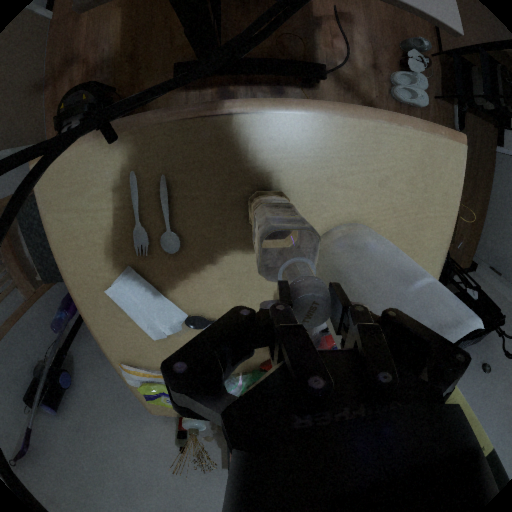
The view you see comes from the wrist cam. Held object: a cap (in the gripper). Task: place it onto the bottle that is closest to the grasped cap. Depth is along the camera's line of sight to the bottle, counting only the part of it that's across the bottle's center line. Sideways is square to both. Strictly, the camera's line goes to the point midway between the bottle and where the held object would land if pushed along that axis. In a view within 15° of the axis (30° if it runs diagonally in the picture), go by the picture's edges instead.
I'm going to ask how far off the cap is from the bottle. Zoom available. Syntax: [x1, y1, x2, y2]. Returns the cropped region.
[260, 230, 360, 330]
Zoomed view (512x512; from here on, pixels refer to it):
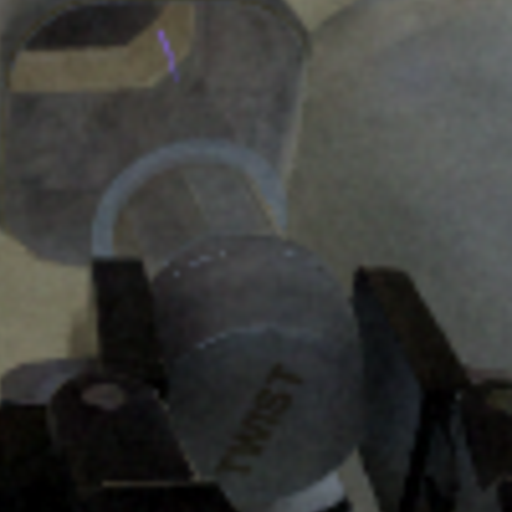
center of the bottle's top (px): (221, 302)
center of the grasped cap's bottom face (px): (241, 330)
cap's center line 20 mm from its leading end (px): (259, 417)
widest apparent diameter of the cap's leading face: 222 px
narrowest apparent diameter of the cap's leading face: 179 px
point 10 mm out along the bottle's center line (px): (238, 343)
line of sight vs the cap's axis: 35 deg
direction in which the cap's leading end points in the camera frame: [0.07, -0.42, 0.91]
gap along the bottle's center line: 6 mm
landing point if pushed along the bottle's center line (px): (231, 304)
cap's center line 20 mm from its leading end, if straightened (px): (280, 421)

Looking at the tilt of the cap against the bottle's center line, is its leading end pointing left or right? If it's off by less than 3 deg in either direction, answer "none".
right
